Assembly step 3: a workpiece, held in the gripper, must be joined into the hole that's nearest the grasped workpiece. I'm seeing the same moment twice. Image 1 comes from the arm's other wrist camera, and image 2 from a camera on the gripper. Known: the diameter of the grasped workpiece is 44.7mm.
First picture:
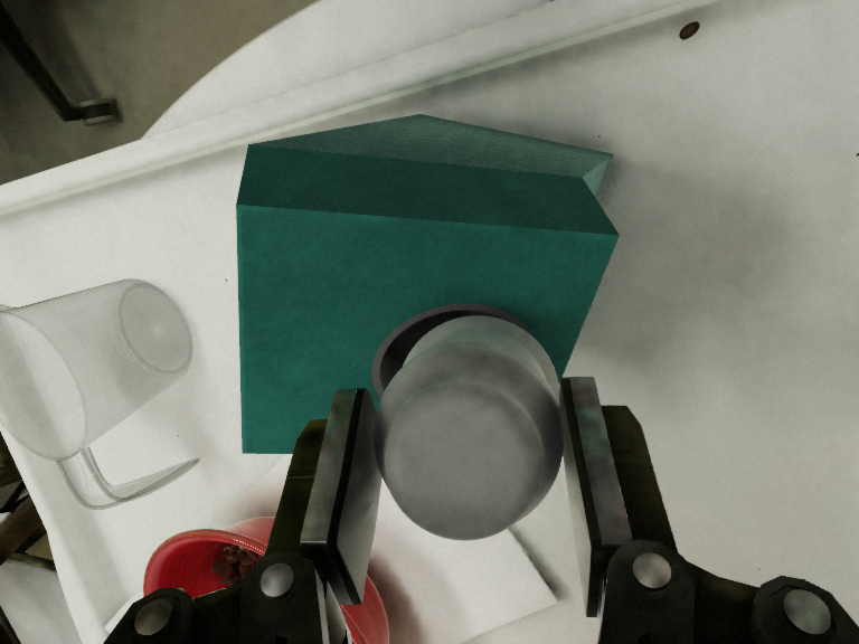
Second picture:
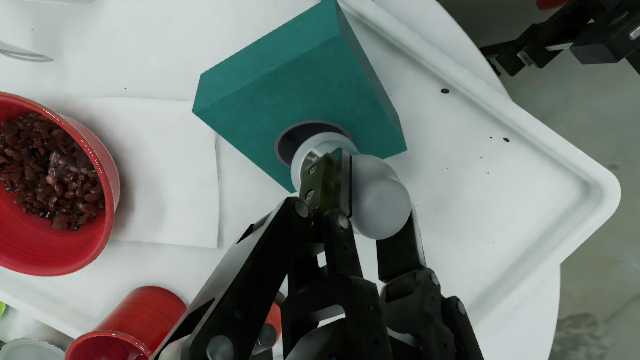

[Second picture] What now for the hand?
Tilt the workpiece's rear end 20° to the left and 34° away from the viewer, pivoting on its leading end. Move the workpiece 6.4 mm to the left. Then guide it straight in.
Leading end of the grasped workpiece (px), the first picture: (477, 395)
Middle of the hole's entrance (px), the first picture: (455, 369)
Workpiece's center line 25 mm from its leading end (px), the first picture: (473, 413)
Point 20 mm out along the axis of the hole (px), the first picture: (466, 418)
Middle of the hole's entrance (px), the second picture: (314, 148)
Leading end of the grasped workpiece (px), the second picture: (325, 168)
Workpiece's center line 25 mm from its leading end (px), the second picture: (342, 180)
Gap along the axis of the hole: 16.6 mm
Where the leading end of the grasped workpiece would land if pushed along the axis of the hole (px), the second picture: (324, 147)
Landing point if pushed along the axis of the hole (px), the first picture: (467, 355)
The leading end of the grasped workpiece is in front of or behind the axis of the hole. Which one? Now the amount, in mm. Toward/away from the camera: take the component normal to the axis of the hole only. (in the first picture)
4.5 mm in front
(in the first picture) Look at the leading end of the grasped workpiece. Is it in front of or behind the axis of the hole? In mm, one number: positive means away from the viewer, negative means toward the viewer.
-4.5
